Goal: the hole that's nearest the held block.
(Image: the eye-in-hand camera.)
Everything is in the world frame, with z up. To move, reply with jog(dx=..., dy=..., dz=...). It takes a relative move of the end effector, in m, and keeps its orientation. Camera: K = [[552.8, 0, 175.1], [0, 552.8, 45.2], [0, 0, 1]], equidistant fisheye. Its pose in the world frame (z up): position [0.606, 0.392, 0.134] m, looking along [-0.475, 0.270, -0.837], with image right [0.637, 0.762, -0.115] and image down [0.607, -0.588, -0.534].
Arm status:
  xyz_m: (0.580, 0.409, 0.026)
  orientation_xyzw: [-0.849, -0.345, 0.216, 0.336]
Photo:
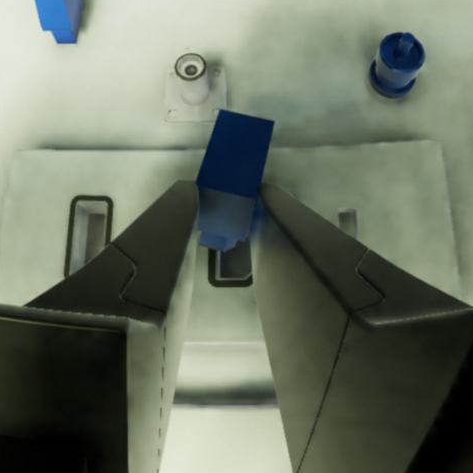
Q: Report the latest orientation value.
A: [-0.849, -0.345, 0.216, 0.336]
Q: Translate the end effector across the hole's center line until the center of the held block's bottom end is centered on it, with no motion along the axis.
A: jog(dx=0.005, dy=0.000, dz=0.000)
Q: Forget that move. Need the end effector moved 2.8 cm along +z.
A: jog(dx=0.000, dy=0.000, dz=0.028)
